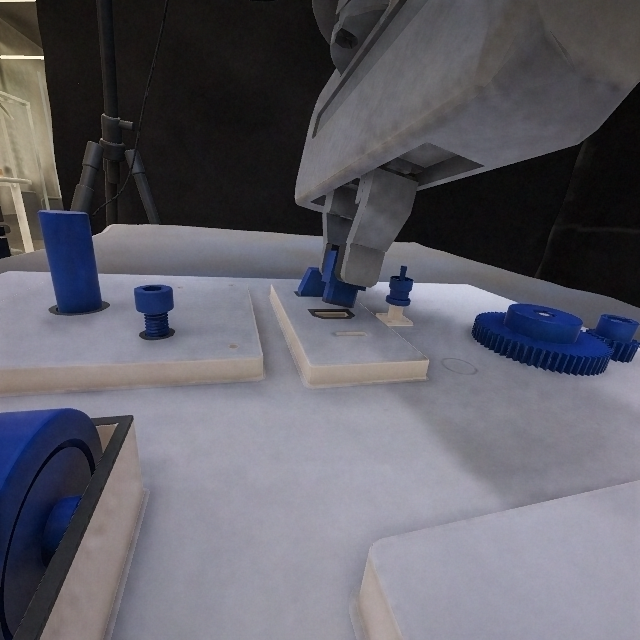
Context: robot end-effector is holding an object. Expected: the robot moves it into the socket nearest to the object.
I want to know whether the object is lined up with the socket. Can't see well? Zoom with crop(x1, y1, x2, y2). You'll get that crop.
crop(280, 250, 380, 350)
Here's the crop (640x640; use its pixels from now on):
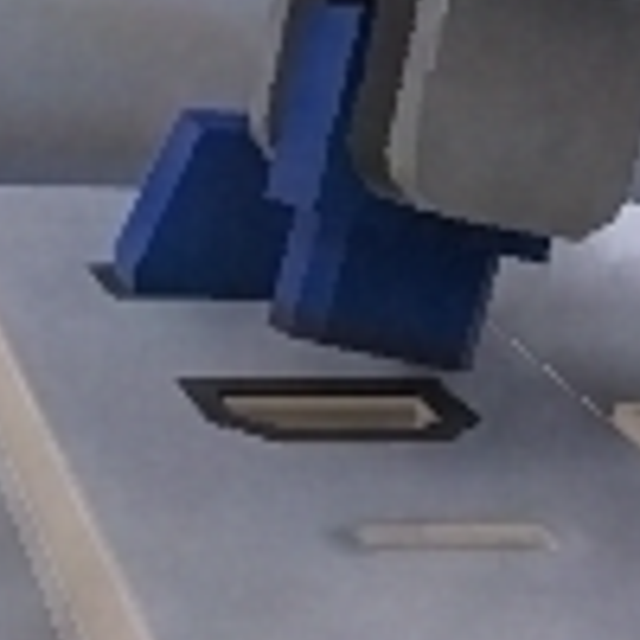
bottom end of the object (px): [372, 351]
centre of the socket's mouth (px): [336, 408]
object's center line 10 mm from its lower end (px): [401, 235]
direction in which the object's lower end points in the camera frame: [-0.23, 0.96, 0.17]
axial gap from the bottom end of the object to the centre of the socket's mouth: 4 mm
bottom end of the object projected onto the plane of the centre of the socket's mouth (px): [366, 401]
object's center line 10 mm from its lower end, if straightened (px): [385, 235]
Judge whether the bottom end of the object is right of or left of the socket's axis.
right
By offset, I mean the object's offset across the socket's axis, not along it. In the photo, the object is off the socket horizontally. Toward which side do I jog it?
The left side
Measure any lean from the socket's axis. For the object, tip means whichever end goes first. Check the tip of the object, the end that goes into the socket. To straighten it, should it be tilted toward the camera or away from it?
Away from it
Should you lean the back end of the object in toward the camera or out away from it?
toward
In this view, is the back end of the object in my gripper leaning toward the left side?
No
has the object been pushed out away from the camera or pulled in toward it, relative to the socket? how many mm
pushed out away from the camera, 3 mm
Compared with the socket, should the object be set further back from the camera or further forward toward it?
Further forward
